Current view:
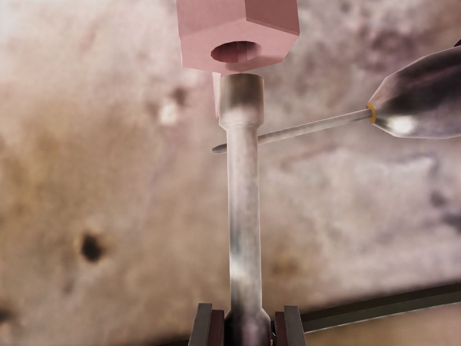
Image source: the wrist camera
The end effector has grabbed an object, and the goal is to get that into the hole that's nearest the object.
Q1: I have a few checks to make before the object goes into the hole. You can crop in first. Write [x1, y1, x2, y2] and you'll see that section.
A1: [100, 30, 360, 290]
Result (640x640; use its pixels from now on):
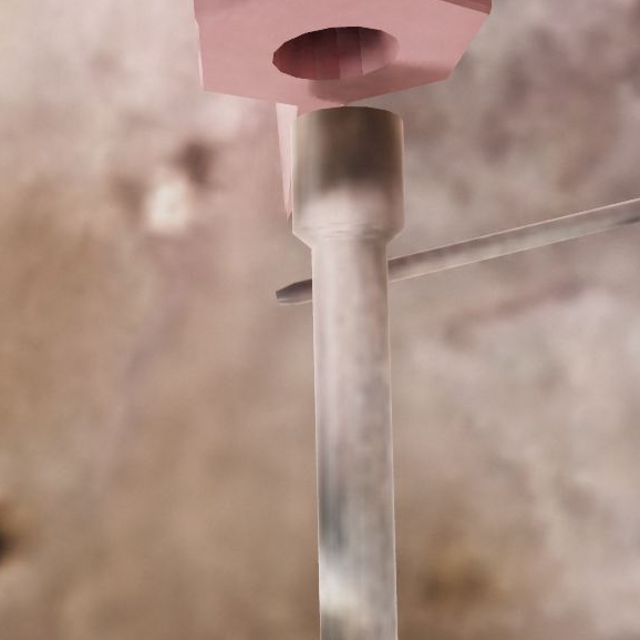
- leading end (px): (346, 125)
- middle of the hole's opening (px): (336, 55)
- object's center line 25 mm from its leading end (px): (352, 360)
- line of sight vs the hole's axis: 67.5°
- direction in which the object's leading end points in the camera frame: [-0.02, -1.00, 0.04]
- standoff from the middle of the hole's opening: 5 mm
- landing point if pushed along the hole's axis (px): (342, 82)

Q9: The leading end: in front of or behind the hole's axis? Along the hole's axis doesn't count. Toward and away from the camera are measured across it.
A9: behind

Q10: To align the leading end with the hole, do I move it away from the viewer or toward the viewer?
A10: toward

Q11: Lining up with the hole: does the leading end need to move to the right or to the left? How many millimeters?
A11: 0 mm

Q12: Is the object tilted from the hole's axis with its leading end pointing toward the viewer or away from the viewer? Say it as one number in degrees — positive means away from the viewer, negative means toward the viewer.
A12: -0.7
